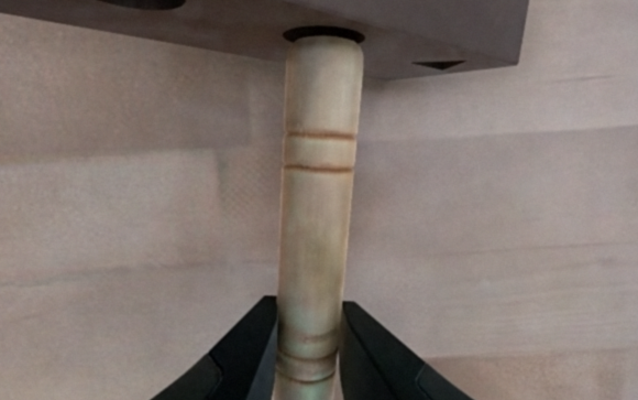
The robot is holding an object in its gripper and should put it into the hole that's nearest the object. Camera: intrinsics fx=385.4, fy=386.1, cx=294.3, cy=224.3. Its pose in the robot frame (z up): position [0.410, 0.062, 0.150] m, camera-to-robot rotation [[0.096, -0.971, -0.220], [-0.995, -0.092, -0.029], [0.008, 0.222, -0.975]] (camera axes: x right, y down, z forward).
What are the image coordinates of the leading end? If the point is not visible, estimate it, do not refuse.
(325, 39)
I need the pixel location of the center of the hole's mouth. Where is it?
(323, 37)
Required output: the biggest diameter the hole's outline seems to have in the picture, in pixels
83 px
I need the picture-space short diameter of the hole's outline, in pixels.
21 px
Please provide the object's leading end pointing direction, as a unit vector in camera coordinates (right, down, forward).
[0.04, -0.97, -0.25]
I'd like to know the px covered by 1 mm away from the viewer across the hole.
1.2
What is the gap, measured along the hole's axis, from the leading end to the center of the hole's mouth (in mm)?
0.5 mm
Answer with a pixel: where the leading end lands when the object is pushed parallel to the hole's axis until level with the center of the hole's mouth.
(325, 37)
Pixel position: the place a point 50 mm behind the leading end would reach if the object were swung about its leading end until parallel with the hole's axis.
(311, 256)
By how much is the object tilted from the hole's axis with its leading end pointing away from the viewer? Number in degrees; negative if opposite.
-2
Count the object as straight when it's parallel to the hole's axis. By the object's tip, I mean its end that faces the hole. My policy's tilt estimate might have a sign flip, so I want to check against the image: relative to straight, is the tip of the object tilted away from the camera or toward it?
The tip is tilted toward the camera.
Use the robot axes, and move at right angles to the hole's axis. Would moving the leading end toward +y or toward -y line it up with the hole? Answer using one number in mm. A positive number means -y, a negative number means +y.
-0.5
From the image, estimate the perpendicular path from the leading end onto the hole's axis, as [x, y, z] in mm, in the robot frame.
[0.0, 0.5, -0.1]
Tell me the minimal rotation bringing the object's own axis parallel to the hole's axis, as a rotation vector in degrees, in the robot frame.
[0, 2, -1]
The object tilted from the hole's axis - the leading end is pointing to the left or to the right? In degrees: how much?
left, 1 degree
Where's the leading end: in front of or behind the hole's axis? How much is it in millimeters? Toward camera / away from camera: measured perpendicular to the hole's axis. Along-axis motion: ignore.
0.0 mm
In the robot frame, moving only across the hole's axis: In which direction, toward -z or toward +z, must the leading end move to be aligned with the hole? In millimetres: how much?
-z, 0.1 mm
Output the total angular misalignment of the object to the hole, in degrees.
2 degrees
